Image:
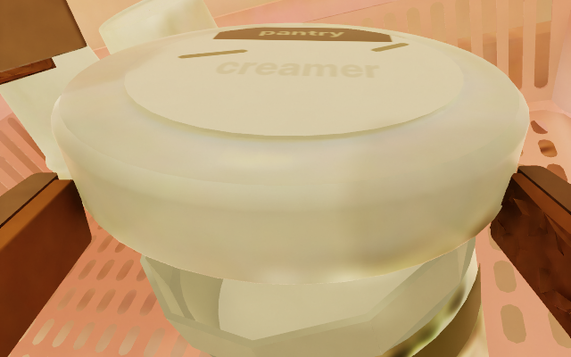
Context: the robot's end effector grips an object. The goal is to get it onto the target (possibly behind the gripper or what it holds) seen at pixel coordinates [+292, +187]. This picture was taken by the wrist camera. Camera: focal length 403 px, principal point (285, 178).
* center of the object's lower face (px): (291, 138)
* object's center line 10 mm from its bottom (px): (290, 97)
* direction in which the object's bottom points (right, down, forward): [0.01, 0.84, 0.55]
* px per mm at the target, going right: 4.0
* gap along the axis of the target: 14 mm
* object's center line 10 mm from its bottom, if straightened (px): (276, 101)
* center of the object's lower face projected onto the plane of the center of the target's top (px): (308, 183)
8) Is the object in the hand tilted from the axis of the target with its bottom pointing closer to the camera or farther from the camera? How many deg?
2 degrees closer
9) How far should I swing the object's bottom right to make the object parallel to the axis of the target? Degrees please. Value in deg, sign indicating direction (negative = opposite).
18
